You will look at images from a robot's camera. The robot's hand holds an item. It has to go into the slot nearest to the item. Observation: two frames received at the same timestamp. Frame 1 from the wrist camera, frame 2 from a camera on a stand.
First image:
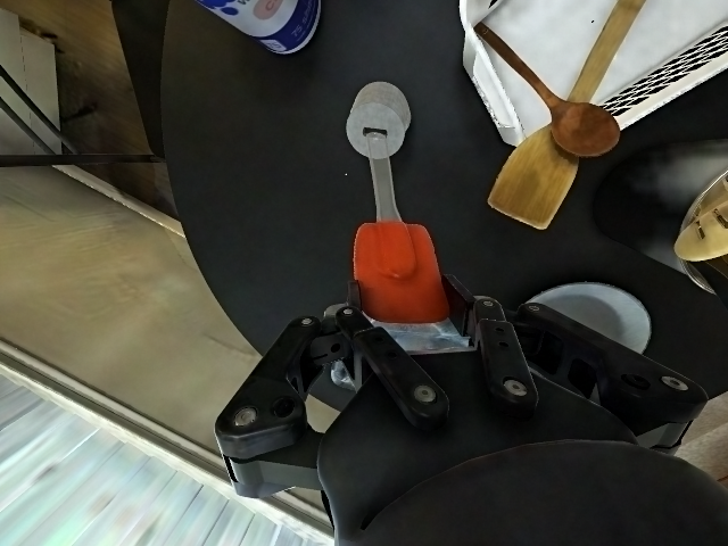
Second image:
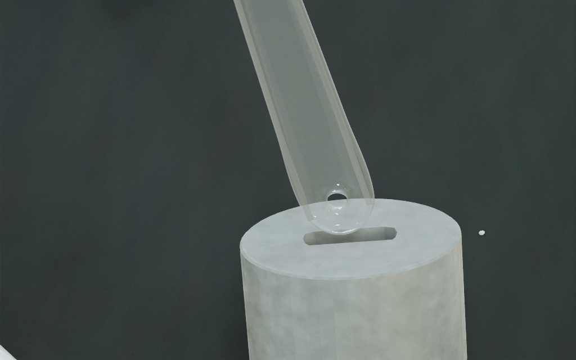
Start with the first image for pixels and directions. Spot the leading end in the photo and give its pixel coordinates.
(374, 134)
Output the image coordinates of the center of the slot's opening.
(374, 133)
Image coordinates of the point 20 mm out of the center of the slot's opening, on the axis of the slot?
(371, 143)
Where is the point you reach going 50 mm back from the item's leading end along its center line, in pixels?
(378, 154)
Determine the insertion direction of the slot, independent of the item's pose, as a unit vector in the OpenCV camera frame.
[0.19, -0.85, 0.48]
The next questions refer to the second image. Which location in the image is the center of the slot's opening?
(350, 235)
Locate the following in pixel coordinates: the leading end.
(349, 231)
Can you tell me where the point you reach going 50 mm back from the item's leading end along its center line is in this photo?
(301, 97)
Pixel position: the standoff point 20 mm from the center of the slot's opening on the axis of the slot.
(346, 175)
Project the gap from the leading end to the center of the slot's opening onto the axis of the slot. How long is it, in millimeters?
1.5 mm
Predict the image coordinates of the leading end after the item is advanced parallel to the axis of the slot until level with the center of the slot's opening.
(349, 235)
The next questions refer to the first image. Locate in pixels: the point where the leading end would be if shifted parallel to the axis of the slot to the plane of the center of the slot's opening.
(375, 133)
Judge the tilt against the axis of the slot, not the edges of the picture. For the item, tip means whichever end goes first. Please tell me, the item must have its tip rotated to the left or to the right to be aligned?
To the right.
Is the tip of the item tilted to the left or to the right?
The tip is tilted to the left.
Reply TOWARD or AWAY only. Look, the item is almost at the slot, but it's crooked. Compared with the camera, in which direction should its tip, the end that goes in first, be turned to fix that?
TOWARD
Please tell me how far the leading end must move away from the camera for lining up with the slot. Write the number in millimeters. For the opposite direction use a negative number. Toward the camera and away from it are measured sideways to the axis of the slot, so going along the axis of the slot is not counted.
+0.1
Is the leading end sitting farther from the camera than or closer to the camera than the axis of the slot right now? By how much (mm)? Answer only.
closer, 0.1 mm
